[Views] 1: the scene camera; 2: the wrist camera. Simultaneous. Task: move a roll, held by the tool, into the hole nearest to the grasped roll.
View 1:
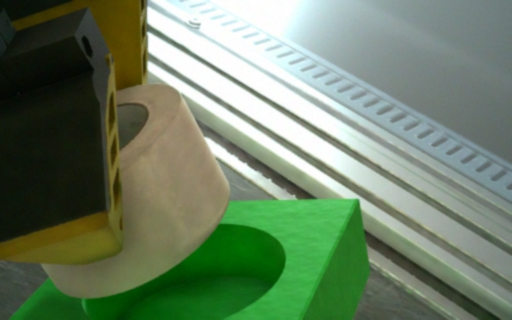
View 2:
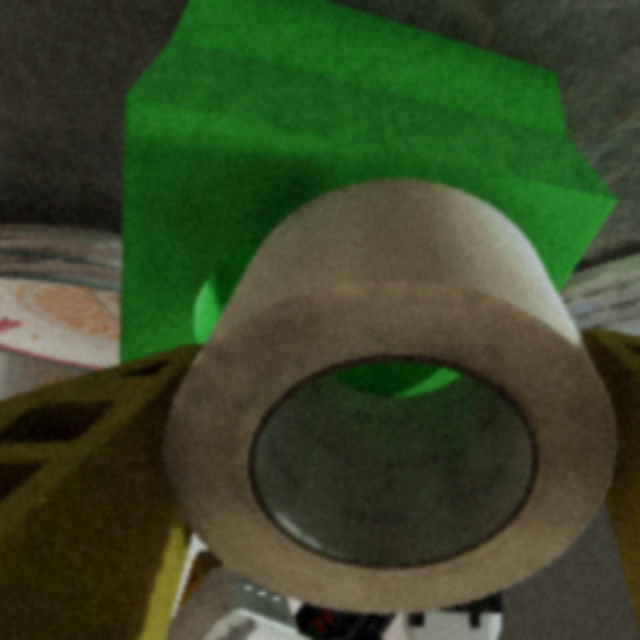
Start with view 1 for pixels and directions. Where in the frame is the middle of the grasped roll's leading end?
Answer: (141, 229)

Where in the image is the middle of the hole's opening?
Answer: (183, 273)

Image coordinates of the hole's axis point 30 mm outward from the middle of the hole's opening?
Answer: (163, 191)

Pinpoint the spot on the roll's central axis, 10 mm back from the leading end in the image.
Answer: (126, 206)

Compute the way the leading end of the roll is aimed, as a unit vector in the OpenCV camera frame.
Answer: [0.40, 0.80, 0.45]

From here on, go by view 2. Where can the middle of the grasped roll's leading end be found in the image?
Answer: (397, 322)

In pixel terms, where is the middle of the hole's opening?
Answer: (341, 327)

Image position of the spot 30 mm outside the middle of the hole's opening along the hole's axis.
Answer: (343, 446)

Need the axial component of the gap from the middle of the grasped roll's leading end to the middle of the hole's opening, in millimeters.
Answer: 12 mm

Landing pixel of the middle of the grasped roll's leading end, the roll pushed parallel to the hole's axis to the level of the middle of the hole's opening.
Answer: (392, 282)

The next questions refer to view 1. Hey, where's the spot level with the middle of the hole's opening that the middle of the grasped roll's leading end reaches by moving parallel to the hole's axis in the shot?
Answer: (149, 260)

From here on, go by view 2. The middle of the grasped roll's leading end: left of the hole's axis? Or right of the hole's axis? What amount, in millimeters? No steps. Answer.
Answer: Right, 13 mm

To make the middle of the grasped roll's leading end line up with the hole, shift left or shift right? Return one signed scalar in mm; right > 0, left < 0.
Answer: -13

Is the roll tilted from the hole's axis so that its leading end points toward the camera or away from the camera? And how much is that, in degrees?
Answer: Away, 13°

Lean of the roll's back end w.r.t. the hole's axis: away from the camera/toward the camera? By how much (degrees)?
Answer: Toward, 13°

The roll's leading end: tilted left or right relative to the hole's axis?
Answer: Right

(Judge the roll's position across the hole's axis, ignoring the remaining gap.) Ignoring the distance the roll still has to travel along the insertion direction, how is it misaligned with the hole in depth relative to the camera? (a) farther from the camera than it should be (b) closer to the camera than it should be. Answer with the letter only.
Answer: b
